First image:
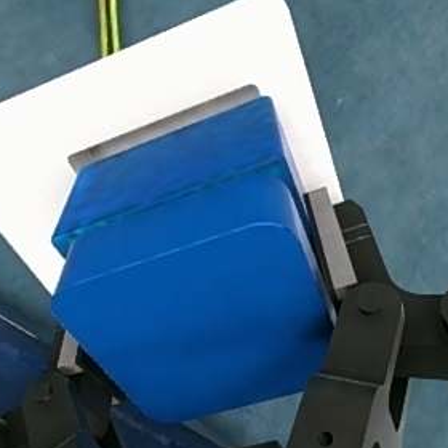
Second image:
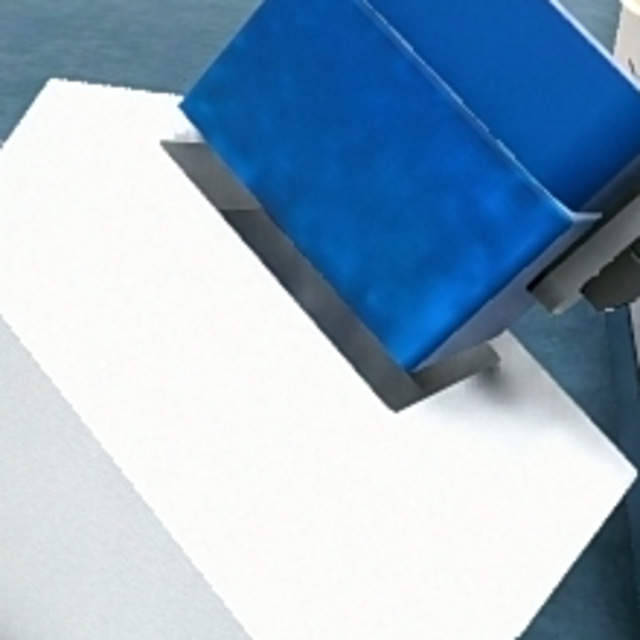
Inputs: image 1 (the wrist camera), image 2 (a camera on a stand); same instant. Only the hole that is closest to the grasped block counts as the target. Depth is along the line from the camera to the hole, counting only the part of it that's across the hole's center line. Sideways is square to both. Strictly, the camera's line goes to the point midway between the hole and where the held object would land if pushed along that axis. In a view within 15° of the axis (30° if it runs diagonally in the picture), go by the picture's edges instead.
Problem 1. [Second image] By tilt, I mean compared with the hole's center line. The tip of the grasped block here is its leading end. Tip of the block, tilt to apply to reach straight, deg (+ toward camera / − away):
-2°

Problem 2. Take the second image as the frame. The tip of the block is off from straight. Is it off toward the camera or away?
toward

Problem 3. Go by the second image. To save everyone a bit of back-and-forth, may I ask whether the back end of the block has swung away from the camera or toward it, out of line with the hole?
Away

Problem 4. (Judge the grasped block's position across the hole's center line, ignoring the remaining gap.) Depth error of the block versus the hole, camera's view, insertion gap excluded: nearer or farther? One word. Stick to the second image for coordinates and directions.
farther

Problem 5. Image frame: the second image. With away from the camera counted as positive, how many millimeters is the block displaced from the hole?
3.3 mm

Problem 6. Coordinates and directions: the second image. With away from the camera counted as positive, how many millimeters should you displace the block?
-3.3 mm

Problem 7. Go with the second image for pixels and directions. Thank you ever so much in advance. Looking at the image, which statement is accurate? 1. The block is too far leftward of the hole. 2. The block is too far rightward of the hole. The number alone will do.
1
